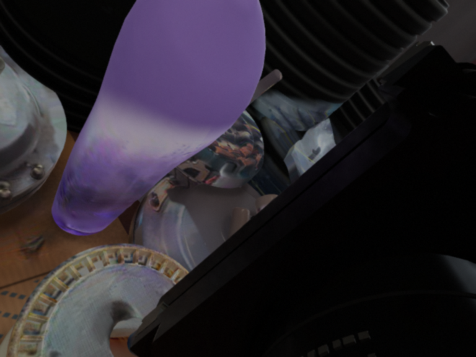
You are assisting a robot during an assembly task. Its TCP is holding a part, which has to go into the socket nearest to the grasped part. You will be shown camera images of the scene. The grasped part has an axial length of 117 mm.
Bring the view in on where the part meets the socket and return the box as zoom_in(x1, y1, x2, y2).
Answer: zoom_in(90, 257, 190, 357)
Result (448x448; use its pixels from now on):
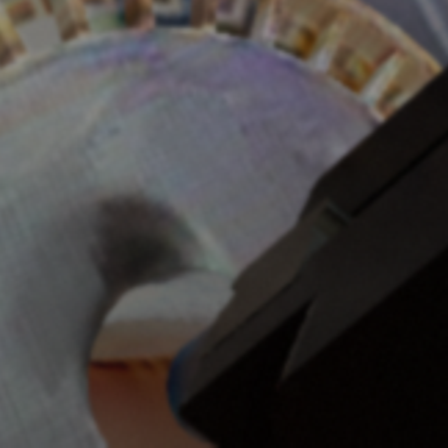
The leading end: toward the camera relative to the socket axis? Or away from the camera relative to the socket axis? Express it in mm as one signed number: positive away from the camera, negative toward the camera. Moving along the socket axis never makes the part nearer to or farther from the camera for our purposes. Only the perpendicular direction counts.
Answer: 0.3
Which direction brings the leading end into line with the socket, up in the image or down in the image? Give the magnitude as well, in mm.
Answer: 3.6 mm up
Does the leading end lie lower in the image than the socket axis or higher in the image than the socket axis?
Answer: Lower
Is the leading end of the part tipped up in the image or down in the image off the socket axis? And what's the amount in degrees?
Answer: 4° down
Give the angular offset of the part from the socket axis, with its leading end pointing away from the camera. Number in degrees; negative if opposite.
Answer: -12
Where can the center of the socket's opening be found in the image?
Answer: (189, 372)
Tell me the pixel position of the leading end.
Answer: (212, 390)
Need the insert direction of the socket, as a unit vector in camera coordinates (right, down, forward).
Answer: [-0.58, 0.53, 0.62]
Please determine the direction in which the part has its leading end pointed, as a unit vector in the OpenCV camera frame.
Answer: [-0.67, 0.61, 0.43]
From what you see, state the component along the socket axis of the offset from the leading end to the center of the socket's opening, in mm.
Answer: 3.2
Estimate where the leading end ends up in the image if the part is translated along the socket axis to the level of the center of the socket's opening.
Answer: (202, 396)
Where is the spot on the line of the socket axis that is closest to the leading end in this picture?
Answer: (198, 366)
